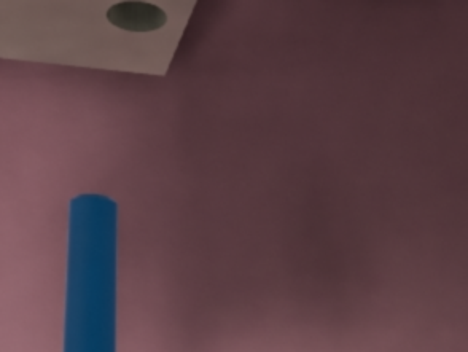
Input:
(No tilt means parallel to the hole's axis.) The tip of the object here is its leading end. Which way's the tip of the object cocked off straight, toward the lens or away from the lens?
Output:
Away

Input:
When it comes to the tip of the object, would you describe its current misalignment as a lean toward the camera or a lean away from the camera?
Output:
Away

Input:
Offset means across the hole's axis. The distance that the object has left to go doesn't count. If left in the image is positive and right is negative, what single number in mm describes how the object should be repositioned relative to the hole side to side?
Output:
-5.6 mm

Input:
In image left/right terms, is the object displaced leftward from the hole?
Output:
Yes
